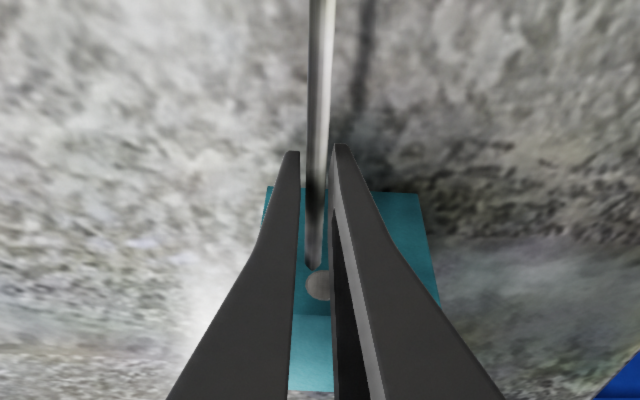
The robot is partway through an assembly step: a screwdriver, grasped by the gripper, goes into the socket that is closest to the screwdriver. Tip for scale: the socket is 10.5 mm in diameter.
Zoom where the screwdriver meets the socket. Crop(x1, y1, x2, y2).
crop(260, 210, 370, 320)
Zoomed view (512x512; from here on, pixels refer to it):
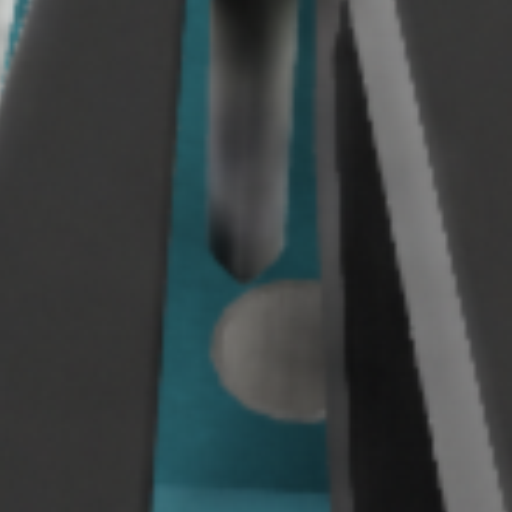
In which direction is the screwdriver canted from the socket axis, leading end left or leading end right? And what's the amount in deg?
0°
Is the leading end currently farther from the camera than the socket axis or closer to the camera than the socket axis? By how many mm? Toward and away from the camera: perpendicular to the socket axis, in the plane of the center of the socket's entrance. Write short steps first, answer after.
Leading end at (243, 279), socket at (299, 348)
Gap along the axis ≈ 5.2 mm
Pushed straight in, it lands at (241, 328)
Its miss has a component of 16.3 px farther from the camera
Scale that way ≈ 11.72 px/mm
Offset = 16.3 / 11.72 = 1.4 mm
So: 1.4 mm farther
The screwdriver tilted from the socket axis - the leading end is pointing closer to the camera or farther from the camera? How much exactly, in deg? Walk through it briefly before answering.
If it were straight, the screwdriver would be seen about 40° from end-on
It's seen about 32° from end-on
Its back end leans 40 - 32 = 8° closer to the camera, so its leading end points farther from the camera
So: 8° farther
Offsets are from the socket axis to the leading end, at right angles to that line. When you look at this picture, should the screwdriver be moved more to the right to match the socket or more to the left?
right
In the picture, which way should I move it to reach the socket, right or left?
right
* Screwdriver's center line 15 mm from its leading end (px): (248, 147)
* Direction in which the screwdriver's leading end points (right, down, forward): [-0.03, 0.66, 0.75]
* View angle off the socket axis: 38°
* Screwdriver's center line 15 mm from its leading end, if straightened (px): (252, 123)
